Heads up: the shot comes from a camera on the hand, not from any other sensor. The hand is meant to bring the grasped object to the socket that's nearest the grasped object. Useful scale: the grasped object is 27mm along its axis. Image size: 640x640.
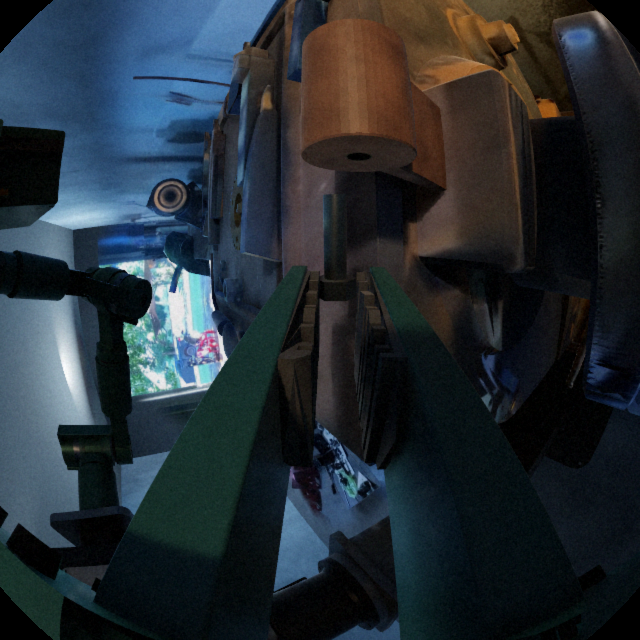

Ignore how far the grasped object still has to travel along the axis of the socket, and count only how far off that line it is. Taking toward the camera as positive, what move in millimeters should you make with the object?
-5.1 mm
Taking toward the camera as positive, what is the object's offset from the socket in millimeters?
5.1 mm
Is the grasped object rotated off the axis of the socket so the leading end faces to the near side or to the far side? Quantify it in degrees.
9 degrees to the near side
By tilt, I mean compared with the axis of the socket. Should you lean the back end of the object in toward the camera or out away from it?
toward
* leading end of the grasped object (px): (334, 194)
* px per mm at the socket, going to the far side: 1.1
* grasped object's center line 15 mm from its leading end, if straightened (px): (335, 252)
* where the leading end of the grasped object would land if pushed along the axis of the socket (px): (334, 150)
